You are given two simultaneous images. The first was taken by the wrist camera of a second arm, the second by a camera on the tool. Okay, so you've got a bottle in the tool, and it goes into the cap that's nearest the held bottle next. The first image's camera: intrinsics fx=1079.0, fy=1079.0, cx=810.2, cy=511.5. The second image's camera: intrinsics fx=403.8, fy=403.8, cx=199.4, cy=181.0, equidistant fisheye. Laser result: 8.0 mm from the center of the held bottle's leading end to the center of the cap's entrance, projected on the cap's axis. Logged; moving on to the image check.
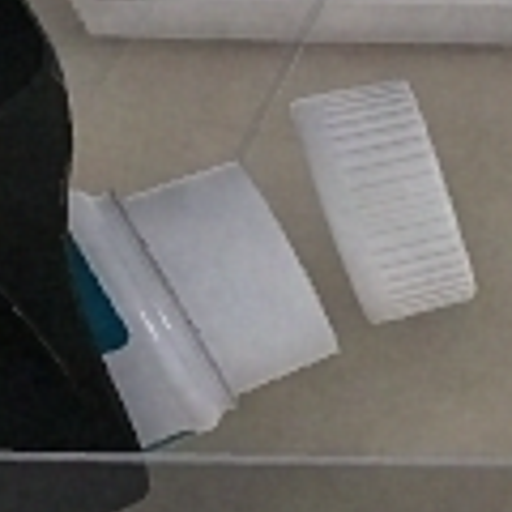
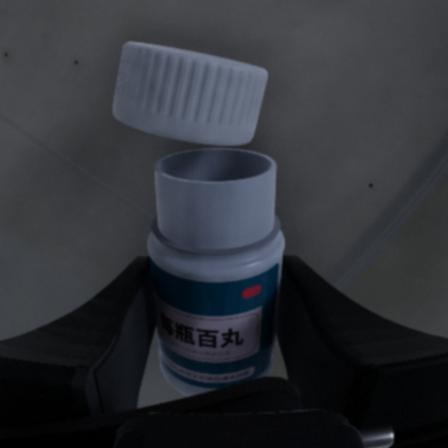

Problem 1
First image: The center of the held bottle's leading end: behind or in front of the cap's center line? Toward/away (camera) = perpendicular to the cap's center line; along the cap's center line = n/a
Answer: In front
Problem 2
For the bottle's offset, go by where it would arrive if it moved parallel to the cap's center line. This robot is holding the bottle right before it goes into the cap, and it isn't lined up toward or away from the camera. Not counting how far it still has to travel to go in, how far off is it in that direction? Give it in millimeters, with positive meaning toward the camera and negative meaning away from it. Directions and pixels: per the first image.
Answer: +9.1 mm
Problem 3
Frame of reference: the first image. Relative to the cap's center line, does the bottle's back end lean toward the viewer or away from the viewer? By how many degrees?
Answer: 10.8 degrees toward
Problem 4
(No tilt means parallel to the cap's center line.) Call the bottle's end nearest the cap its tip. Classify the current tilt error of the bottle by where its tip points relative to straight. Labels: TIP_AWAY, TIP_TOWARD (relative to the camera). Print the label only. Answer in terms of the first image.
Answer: TIP_AWAY
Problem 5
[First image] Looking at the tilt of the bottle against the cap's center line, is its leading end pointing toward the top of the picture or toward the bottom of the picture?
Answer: Up
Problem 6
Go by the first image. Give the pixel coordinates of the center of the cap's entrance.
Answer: (333, 216)
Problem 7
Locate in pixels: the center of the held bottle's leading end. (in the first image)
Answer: (287, 259)
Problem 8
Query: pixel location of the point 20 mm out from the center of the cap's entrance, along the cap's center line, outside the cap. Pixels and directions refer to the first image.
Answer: (203, 247)
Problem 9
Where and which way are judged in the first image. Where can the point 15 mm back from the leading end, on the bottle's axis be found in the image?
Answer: (188, 297)
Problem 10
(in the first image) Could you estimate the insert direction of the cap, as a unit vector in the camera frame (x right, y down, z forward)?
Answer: [0.92, -0.31, 0.25]
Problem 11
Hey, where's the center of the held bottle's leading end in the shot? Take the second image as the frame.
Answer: (215, 163)
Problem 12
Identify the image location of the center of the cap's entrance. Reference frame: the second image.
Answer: (182, 123)
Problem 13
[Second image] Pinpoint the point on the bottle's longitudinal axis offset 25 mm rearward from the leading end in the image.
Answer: (216, 250)
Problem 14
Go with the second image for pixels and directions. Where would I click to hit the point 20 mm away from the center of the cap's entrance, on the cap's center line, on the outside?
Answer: (168, 195)
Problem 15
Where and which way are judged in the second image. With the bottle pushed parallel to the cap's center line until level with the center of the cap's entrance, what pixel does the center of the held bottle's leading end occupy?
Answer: (222, 133)
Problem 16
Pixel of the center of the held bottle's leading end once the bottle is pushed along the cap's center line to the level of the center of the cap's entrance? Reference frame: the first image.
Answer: (340, 246)
